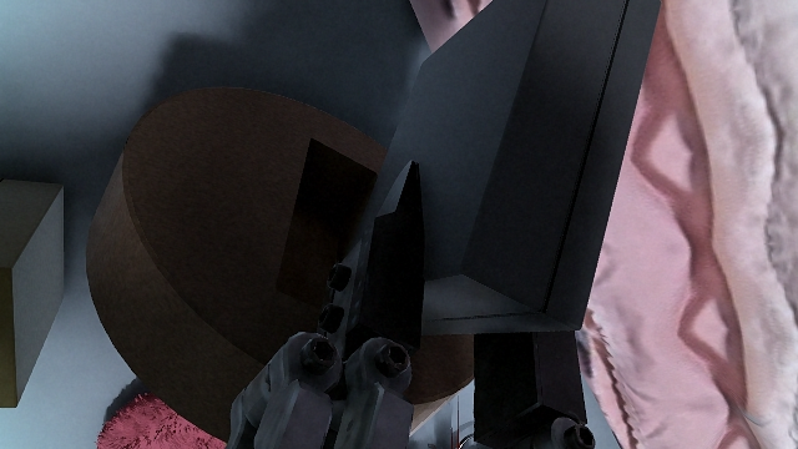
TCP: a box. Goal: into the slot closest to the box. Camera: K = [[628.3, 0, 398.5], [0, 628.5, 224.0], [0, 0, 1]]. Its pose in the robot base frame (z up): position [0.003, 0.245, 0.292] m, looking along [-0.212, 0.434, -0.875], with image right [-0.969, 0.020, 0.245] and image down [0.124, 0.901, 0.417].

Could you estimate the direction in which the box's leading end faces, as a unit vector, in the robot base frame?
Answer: [0.24, 0.53, -0.81]
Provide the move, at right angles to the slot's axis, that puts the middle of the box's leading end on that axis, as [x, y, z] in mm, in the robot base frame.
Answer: [9.8, -8.9, -7.6]
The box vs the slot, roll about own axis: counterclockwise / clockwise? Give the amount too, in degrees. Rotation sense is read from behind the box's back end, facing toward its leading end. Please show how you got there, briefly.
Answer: Across its leading end, its midline runs from [378, 171] to [457, 213]
Matched to the slot, that would run from [378, 171] to [457, 213]
So it's rolled about 0°
So: 0°
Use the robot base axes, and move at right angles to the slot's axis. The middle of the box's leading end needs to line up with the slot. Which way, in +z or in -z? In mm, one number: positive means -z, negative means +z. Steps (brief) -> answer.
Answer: Move right ≈ -15.2 mm, along [-0.70, 0.59, 0.41]
Move away from the camera ≈ 1.6 mm, along [-0.51, -0.01, -0.86]
z: -15.2 × 0.41 + 1.6 × -0.86 = -7.6 mm
So: 7.6
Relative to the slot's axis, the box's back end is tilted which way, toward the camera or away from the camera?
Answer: Toward
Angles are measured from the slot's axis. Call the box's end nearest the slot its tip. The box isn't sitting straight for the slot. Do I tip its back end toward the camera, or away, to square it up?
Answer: Away
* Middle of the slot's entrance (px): [335, 220]
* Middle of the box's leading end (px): [418, 193]
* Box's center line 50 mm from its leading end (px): [517, 145]
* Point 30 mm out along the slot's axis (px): [384, 153]
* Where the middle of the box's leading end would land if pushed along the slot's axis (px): [371, 251]
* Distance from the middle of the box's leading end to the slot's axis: 15.3 mm
